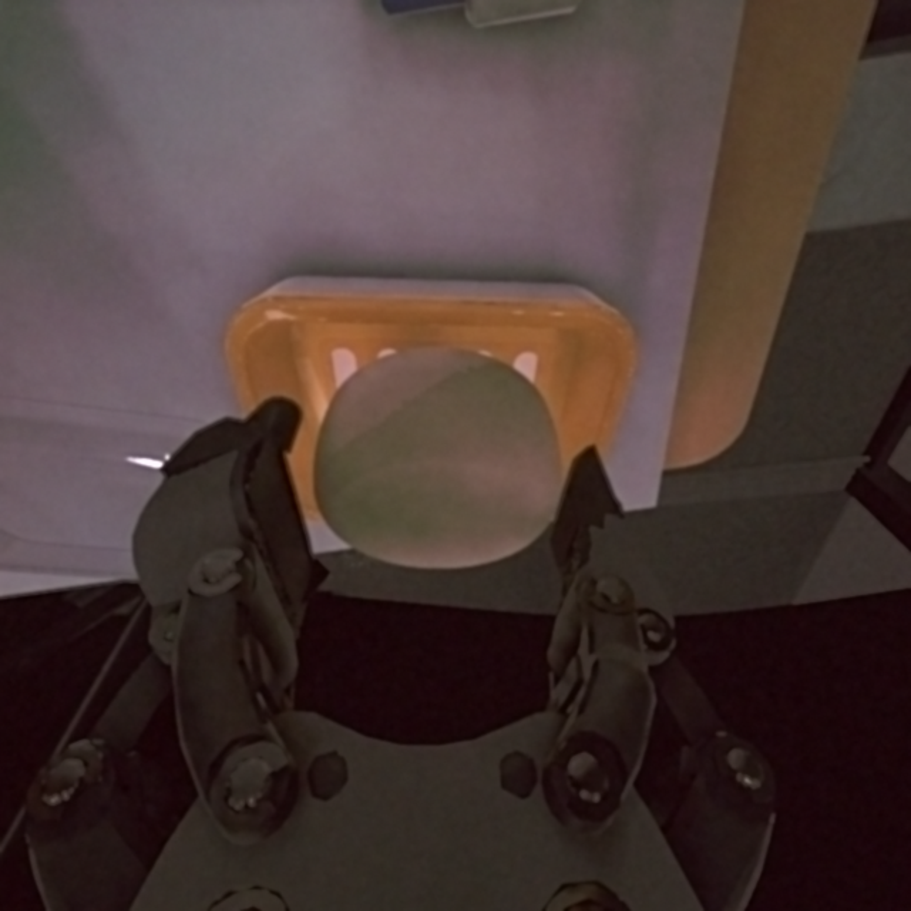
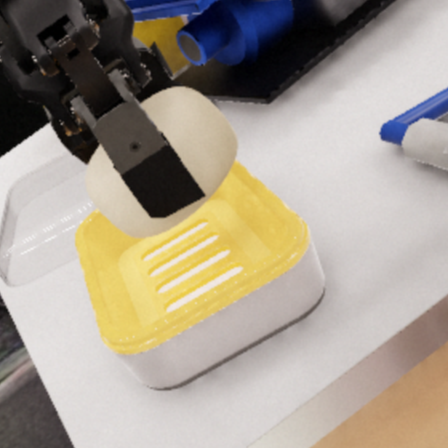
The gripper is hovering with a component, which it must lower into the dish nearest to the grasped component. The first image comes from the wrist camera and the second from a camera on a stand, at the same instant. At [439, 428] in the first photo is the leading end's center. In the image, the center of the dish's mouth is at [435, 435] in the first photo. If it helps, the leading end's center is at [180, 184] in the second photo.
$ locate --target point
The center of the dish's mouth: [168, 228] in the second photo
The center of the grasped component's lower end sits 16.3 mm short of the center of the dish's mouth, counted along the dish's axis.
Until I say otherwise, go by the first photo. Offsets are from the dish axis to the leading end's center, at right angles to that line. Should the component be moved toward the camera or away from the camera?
away from the camera
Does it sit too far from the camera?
No.
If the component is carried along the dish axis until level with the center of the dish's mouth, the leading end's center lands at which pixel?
[439, 400]
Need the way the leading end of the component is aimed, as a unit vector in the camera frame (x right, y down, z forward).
[-0.01, -0.79, 0.62]
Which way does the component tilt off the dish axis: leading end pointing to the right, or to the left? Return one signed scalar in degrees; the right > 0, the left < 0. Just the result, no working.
1
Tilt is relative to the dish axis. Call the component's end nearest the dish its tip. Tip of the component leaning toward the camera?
Yes
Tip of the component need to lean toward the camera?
No
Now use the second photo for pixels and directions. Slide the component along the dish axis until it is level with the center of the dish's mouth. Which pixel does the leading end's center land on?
[196, 212]
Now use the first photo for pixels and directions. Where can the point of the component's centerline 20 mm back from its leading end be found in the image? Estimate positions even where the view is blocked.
[438, 483]
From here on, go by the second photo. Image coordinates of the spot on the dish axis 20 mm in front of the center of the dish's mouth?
[148, 194]
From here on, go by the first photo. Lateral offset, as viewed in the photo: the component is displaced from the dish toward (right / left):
Right
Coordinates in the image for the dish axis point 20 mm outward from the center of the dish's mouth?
[435, 473]
